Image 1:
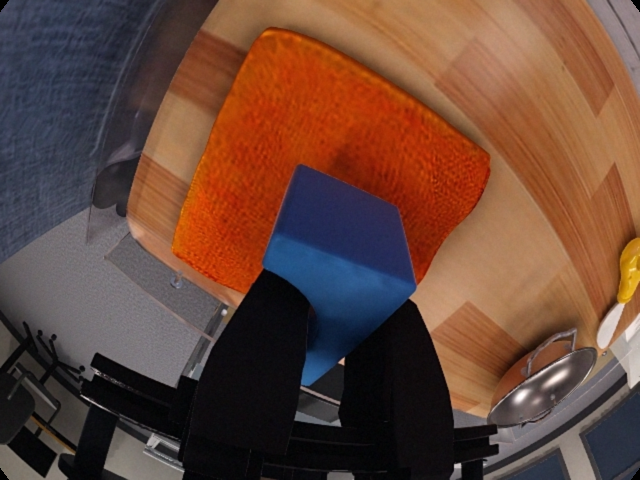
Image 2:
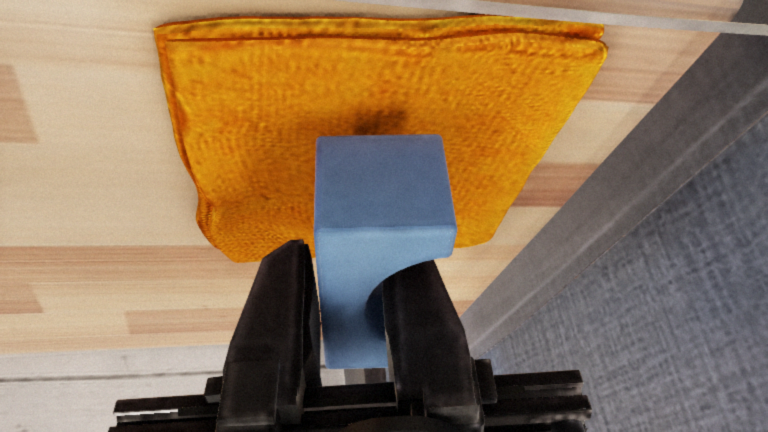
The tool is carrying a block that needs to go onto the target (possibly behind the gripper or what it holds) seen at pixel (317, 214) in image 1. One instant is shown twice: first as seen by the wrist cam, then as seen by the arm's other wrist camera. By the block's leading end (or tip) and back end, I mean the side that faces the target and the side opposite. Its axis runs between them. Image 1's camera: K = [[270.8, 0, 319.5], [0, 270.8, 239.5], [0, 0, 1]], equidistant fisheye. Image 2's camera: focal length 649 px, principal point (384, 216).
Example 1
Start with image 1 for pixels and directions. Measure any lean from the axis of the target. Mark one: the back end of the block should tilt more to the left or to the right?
left
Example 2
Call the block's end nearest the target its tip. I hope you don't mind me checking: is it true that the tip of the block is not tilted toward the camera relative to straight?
No
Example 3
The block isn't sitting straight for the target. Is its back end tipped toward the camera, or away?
Away
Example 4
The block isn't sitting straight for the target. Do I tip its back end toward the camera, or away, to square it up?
Toward
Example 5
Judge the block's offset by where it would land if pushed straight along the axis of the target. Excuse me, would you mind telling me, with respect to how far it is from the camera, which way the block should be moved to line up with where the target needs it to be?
Nearer the camera
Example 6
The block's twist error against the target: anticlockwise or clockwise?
The twist error is anticlockwise.
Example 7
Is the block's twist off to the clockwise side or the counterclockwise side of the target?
counterclockwise
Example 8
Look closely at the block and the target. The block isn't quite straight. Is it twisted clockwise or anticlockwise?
anticlockwise
